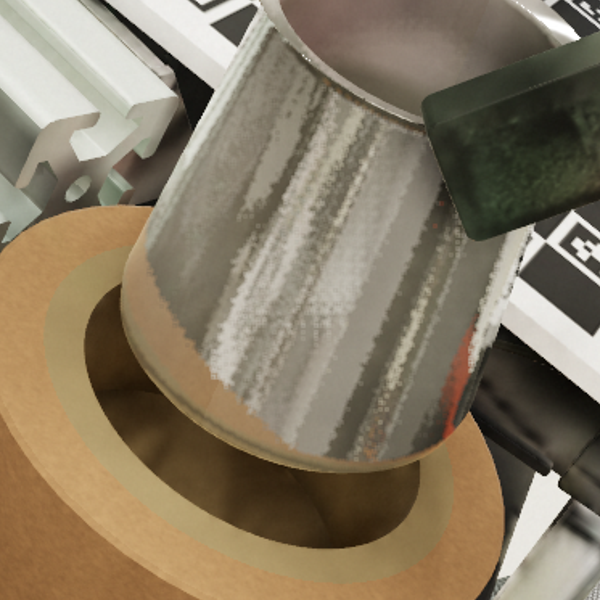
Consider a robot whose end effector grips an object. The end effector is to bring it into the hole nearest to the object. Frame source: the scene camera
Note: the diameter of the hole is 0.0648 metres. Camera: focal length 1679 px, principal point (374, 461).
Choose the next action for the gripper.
Tilt the object's upper end 8° to the right and 5° further from the camera, pivoting on its bottom. Move the object 0.70 cm nearer to the camera. Then push it straight in.
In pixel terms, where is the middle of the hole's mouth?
(259, 402)
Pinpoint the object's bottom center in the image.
(290, 355)
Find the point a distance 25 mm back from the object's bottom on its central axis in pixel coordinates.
(337, 245)
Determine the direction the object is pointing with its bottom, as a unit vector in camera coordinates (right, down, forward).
[-0.34, 0.68, 0.65]
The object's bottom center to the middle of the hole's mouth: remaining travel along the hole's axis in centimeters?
0.69 cm
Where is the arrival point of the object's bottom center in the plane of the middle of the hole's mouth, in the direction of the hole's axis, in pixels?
(272, 383)
